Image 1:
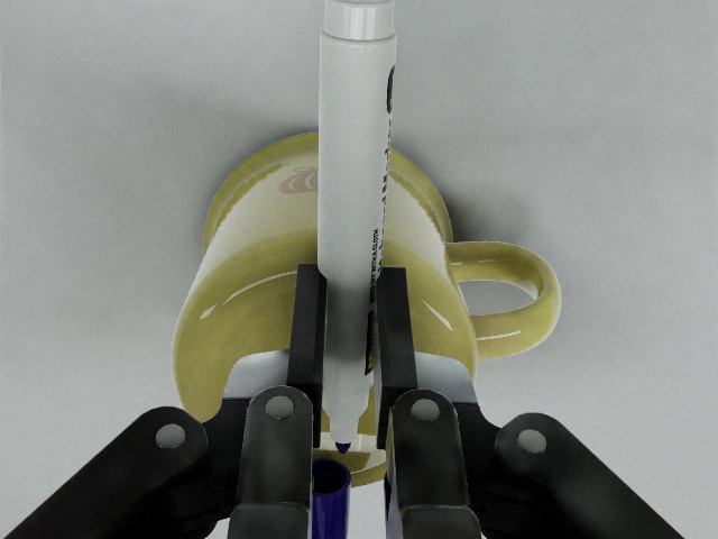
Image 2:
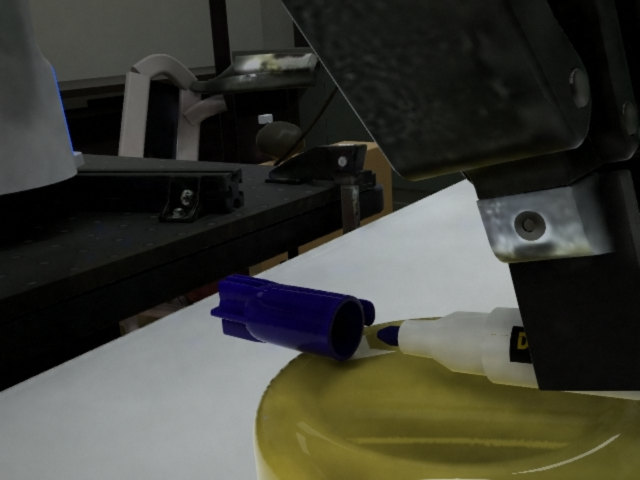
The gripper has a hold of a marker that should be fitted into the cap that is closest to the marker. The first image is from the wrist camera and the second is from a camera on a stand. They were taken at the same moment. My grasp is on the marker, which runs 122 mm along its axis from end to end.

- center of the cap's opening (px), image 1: x=324, y=476
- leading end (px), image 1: x=342, y=452
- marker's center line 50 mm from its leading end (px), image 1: x=348, y=309
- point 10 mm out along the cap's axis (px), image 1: x=324, y=450
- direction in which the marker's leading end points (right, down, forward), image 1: [-0.04, 0.83, 0.55]
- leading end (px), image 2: x=377, y=334
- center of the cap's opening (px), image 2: x=347, y=328
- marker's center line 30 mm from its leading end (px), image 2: x=505, y=345
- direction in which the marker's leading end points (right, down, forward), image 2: [-0.79, 0.00, 0.61]
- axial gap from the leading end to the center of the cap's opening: 12 mm
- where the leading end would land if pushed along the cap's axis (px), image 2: x=334, y=325
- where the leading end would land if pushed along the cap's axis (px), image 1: x=342, y=483

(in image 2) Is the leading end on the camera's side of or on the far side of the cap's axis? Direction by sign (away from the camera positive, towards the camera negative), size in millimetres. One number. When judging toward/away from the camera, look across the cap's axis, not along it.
-6

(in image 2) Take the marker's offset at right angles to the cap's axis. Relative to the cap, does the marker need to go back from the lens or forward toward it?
Back from the lens, 6 mm.

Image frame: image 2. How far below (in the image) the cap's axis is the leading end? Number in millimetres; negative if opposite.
0

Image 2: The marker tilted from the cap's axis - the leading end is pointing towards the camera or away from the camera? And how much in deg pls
away, 3°

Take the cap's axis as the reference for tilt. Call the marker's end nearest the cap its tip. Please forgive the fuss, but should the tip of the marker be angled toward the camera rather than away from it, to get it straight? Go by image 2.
Yes
